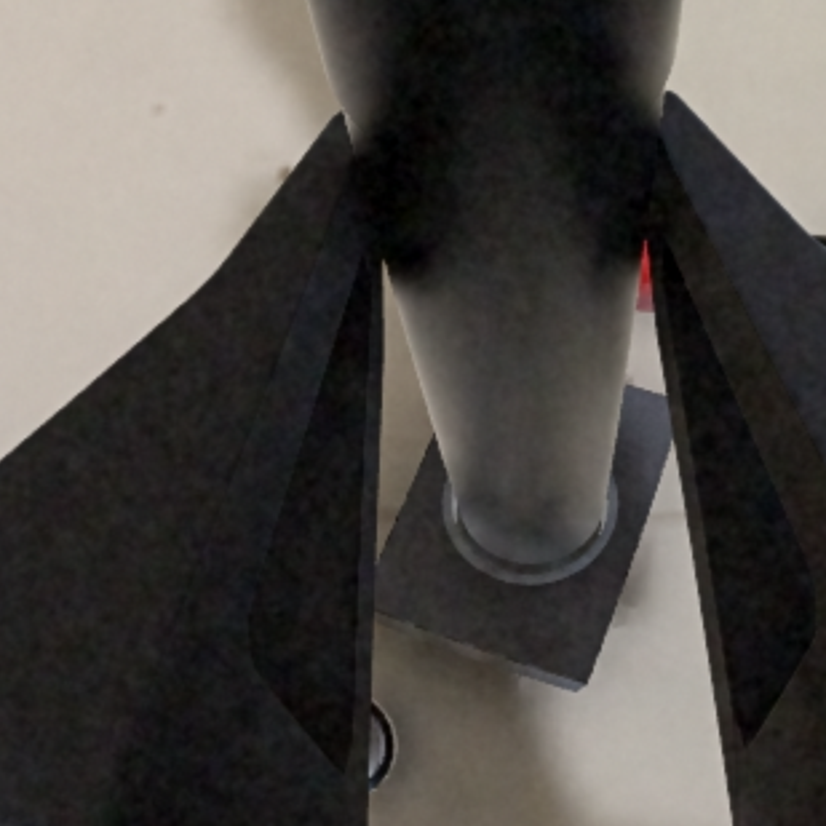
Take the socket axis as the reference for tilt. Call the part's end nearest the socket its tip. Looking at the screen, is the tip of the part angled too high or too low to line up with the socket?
Too low
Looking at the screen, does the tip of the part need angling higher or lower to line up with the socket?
Higher
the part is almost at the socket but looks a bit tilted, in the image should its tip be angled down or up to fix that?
its tip should be angled up.
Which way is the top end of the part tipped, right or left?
It's tipped left.
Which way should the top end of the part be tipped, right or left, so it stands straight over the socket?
It should be tipped right.
